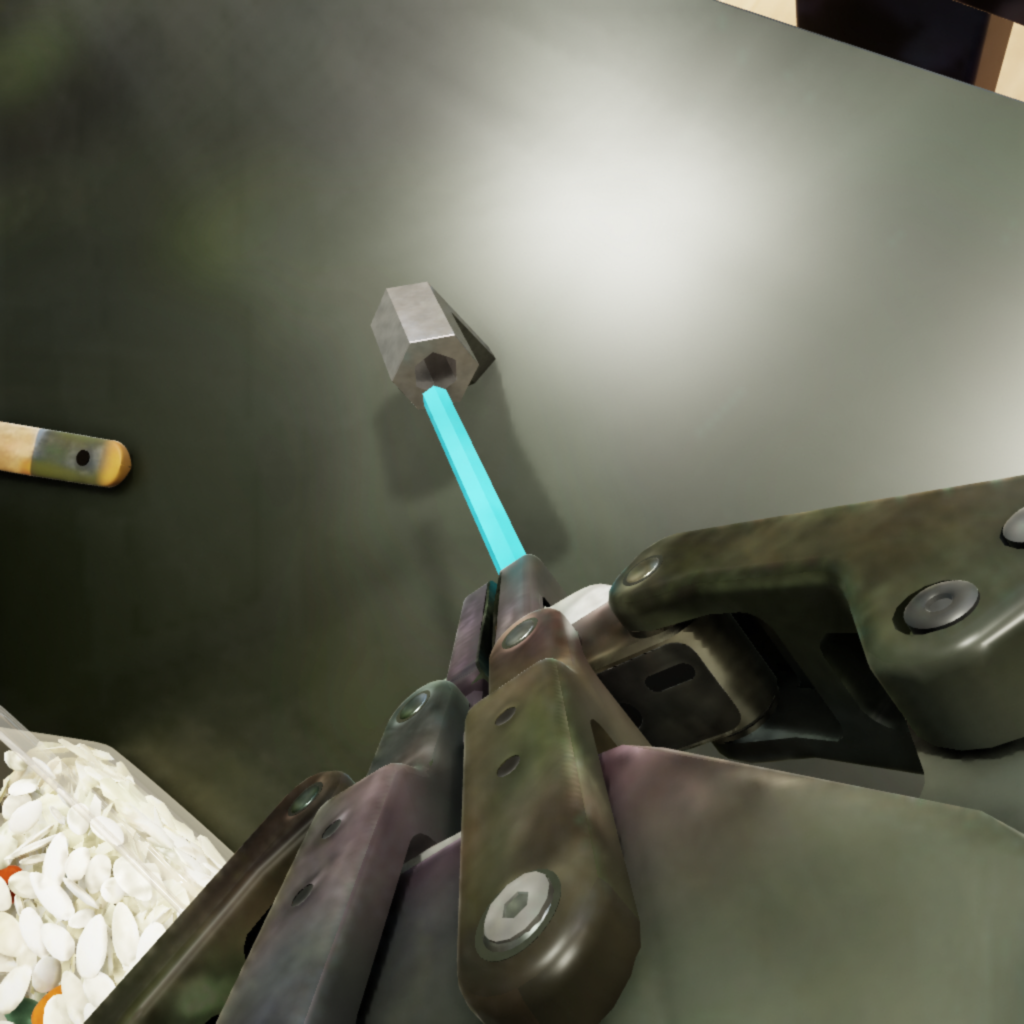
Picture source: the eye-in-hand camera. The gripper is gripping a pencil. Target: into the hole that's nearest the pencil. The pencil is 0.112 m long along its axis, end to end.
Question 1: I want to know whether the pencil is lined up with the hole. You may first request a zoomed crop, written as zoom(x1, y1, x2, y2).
zoom(280, 270, 490, 480)
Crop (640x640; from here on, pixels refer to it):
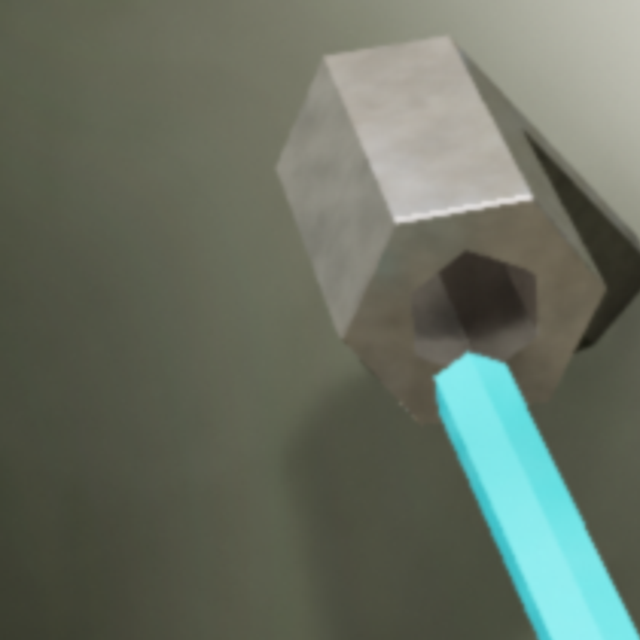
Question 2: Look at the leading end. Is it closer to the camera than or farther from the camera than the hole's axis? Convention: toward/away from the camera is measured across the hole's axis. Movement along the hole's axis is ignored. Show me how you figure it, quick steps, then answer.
Leading end at (472, 388), hole at (475, 314)
Gap along the axis ≈ 17.8 mm
Pushed straight in, it lands at (429, 288)
Its miss has a component of 43.0 px closer to the camera
Scale that way ≈ 9.32 px/mm
Offset = 43.0 / 9.32 = 4.6 mm
Final answer: closer
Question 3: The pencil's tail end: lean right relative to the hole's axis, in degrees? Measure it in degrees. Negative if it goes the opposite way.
0
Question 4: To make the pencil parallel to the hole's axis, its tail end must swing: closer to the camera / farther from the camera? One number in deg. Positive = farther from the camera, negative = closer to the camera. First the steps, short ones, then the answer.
Leading end at (472, 388)
30 mm back along its center line: (554, 582)
If it were straight, that would be at (558, 585)
The difference has a component of 4.6 px closer to the camera
At about 9.99 px/mm, that's 4.6 / 9.99 = 0.5 mm
Its tail end leans asin(0.5 / 30) = 1° that way, so its leading end points farther from the camera
Final answer: +1
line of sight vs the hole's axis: 32°
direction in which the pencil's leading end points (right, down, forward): [-0.28, -0.61, 0.74]
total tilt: 1°
